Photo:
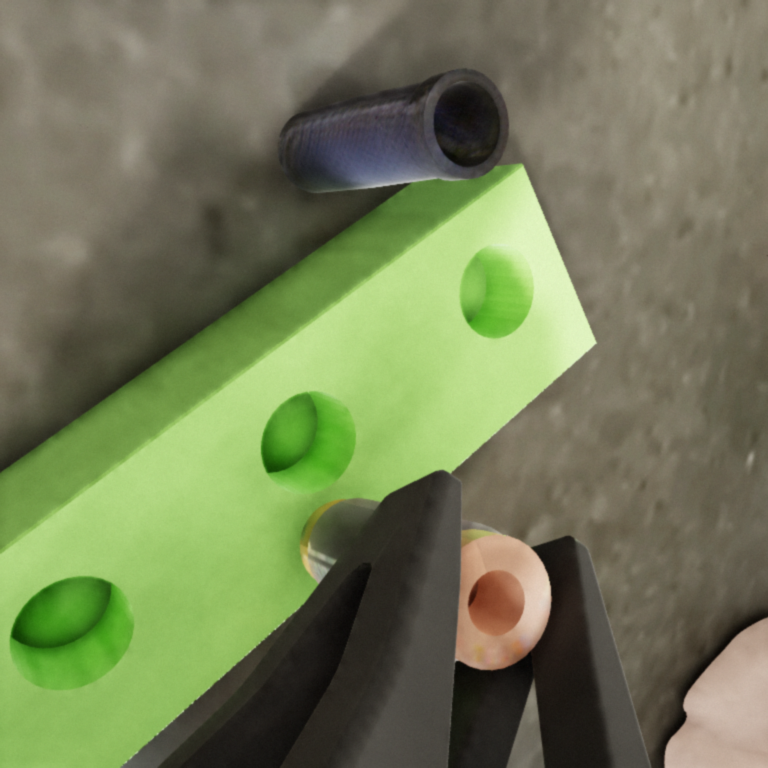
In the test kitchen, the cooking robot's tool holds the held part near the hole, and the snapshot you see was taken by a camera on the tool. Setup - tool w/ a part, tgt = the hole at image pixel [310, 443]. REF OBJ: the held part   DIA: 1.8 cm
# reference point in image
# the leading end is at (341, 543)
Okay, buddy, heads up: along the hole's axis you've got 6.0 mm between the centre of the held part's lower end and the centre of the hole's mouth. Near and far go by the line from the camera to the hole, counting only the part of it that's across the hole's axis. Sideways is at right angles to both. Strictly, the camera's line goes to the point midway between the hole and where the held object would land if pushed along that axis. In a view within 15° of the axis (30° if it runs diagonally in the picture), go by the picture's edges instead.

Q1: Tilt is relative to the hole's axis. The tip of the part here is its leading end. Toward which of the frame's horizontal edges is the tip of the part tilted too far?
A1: Toward the bottom edge

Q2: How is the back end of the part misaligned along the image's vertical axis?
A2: Tilted up

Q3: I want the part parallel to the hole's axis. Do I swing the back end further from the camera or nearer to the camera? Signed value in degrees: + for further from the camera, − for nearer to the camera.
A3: 14

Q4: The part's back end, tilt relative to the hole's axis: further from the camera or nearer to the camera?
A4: nearer

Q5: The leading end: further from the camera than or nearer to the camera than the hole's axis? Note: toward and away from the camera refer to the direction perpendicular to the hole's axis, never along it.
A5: further

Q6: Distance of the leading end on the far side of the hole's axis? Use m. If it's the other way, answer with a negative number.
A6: 0.0133

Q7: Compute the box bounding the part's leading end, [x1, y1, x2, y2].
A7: [298, 498, 381, 587]

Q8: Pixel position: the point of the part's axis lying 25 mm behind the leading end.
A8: (393, 563)

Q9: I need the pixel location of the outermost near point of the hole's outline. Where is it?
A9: (269, 418)

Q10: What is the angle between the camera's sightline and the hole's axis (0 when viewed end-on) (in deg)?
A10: 30

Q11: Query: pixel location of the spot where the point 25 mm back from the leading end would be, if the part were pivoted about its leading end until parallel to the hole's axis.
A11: (414, 592)

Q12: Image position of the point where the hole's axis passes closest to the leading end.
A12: (324, 450)

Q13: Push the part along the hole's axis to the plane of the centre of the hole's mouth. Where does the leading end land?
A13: (326, 533)
